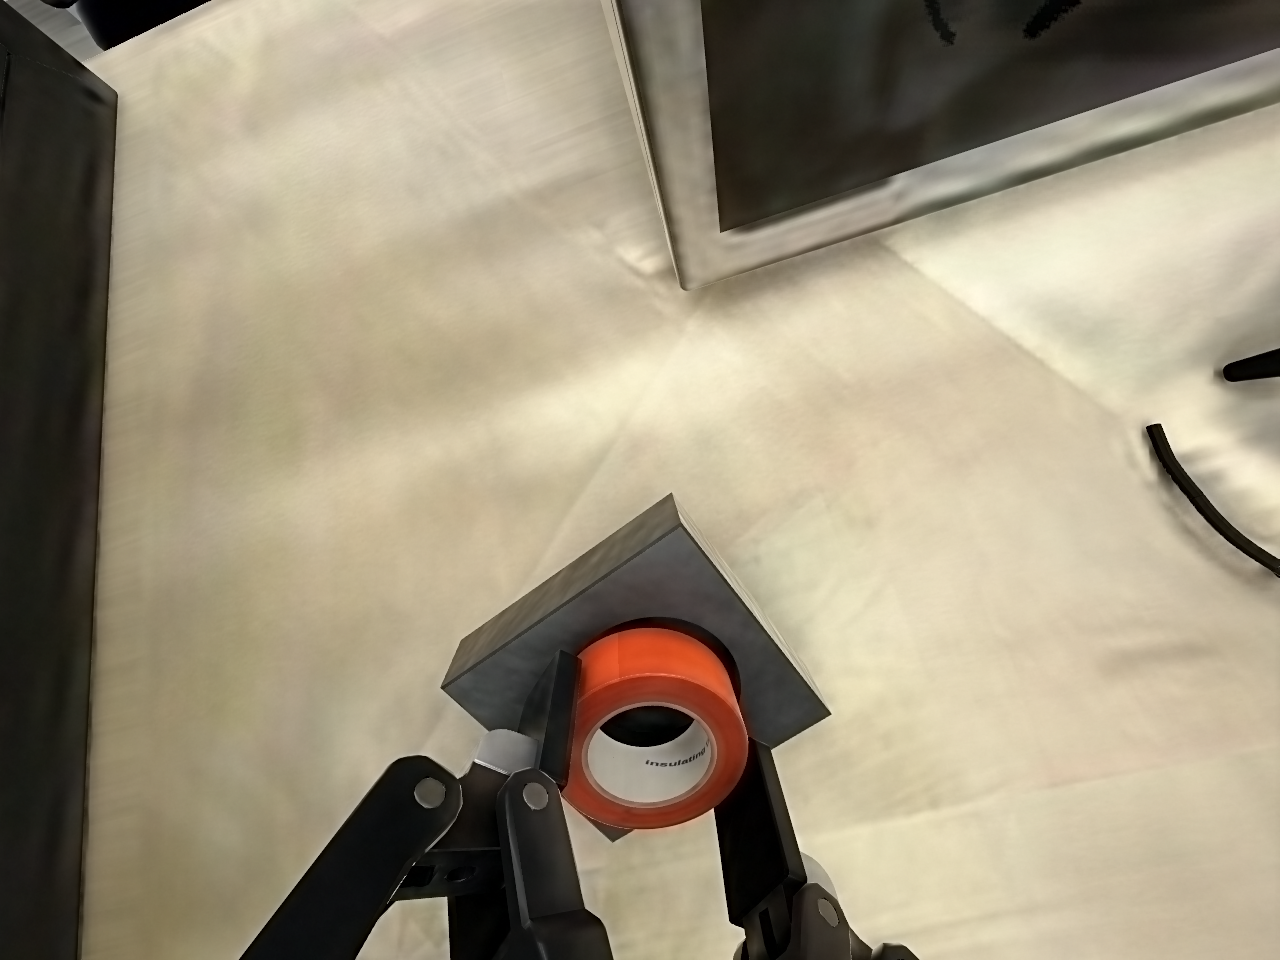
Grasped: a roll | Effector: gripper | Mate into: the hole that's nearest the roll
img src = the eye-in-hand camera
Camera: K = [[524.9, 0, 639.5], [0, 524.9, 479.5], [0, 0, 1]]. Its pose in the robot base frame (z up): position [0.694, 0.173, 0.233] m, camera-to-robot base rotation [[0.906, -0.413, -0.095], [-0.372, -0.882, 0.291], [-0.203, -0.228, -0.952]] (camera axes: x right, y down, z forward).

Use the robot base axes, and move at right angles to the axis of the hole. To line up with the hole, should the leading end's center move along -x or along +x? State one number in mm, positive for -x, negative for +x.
-2.6
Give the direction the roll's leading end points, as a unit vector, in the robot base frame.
[-0.01, 0.58, -0.81]
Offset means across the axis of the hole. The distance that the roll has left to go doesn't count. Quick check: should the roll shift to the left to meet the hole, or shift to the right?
It should shift to the right.
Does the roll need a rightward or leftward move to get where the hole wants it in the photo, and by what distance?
Rightward, 2.9 mm
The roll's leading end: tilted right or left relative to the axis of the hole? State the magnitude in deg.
Left, 1°
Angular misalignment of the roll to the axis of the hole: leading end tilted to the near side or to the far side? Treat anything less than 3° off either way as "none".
none
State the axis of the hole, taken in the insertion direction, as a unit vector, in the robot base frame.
[0.00, 0.58, -0.81]
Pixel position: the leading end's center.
[644, 703]
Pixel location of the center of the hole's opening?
[653, 693]
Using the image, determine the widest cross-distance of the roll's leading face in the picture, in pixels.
177 px
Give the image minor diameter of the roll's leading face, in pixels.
143 px
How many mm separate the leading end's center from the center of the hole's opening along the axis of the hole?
3.9 mm
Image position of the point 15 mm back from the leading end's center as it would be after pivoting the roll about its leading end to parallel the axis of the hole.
[648, 744]
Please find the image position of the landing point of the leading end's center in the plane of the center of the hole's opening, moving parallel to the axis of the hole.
[644, 693]
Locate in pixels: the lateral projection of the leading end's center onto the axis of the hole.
[654, 703]
